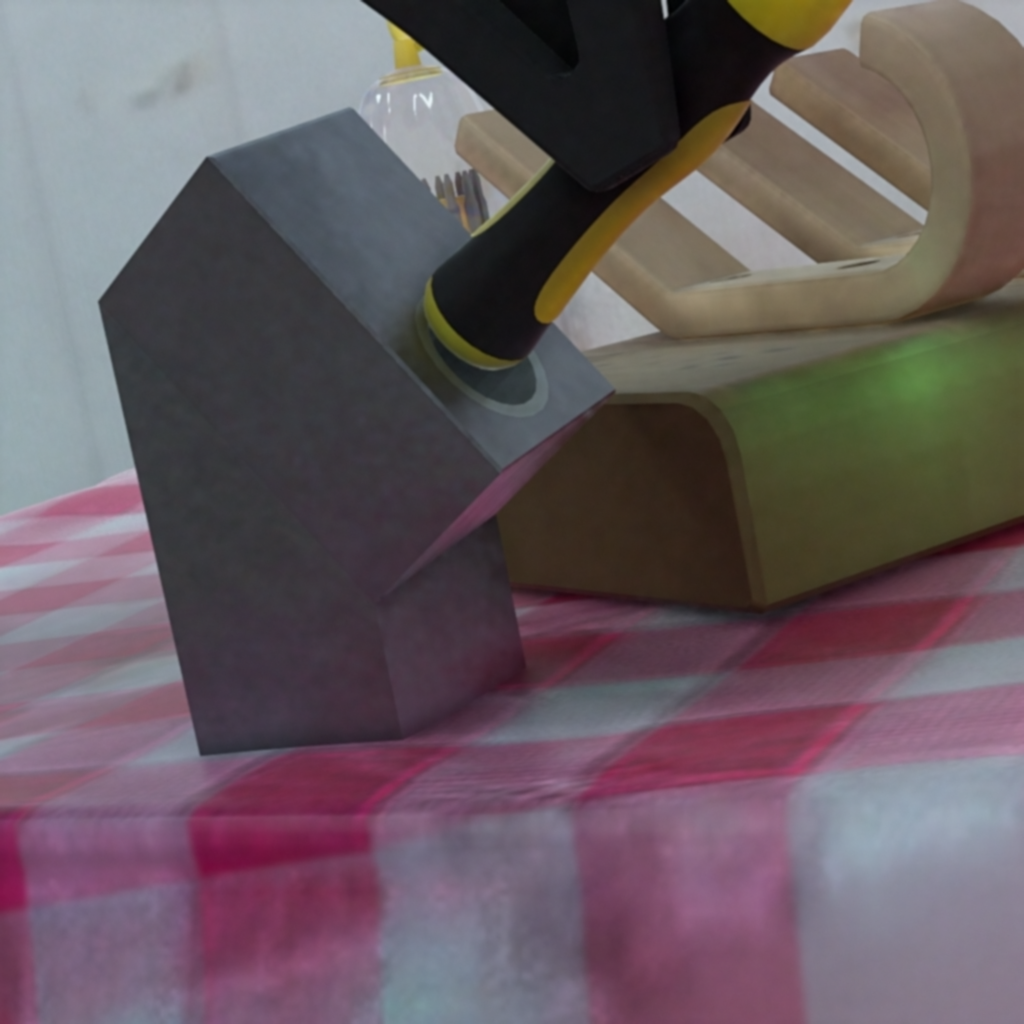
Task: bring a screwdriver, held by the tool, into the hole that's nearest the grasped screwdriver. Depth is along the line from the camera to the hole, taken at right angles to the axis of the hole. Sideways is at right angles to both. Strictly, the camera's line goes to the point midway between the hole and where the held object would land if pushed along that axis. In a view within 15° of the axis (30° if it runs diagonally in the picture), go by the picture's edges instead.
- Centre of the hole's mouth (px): (482, 352)
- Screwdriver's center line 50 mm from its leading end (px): (672, 100)
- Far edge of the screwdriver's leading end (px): (483, 311)
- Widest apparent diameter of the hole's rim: 135 px
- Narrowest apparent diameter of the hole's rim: 68 px
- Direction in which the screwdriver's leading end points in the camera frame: [-0.57, 0.57, 0.59]
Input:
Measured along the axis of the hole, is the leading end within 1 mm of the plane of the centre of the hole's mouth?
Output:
Yes
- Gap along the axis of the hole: 0 mm
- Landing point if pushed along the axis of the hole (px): (462, 334)
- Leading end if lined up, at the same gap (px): (484, 351)
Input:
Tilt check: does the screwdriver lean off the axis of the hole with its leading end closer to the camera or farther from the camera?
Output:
Farther
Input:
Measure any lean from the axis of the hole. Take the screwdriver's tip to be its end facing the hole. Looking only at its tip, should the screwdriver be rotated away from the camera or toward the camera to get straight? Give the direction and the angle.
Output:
Toward the camera, 3°
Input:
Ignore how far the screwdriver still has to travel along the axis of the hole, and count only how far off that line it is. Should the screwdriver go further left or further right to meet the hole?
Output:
right
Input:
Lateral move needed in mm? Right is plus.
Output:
4 mm
